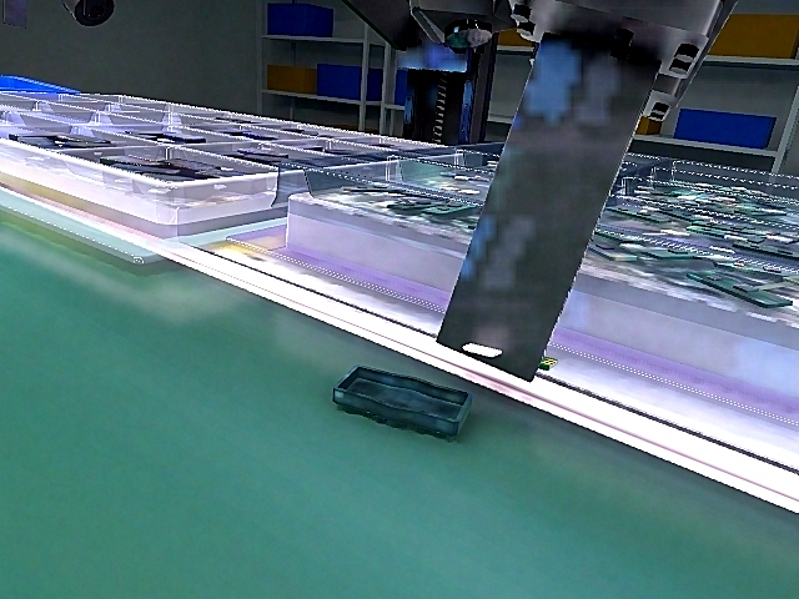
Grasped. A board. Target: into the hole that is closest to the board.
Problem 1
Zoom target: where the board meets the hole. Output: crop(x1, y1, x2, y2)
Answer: crop(260, 149, 710, 599)
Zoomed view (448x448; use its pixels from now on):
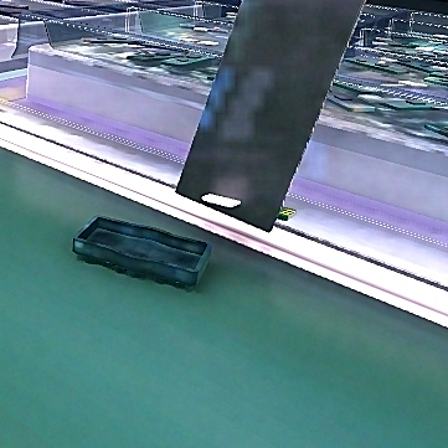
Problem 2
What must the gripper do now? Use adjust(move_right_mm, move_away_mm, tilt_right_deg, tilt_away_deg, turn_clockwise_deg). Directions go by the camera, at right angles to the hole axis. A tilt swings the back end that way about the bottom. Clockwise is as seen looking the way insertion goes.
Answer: adjust(-22.9, -11.0, -3, -13, 0)
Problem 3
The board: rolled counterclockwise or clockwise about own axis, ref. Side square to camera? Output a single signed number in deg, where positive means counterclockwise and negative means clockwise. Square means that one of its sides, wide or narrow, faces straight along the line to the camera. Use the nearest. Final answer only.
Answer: -16
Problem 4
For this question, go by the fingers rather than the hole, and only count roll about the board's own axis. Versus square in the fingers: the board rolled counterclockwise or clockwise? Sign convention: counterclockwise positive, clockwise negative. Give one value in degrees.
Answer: -9
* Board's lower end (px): (237, 203)
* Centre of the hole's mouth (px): (142, 241)
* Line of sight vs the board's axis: 78 degrees
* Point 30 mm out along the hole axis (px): (154, 130)
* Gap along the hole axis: 9.1 mm
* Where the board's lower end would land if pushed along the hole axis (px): (232, 234)
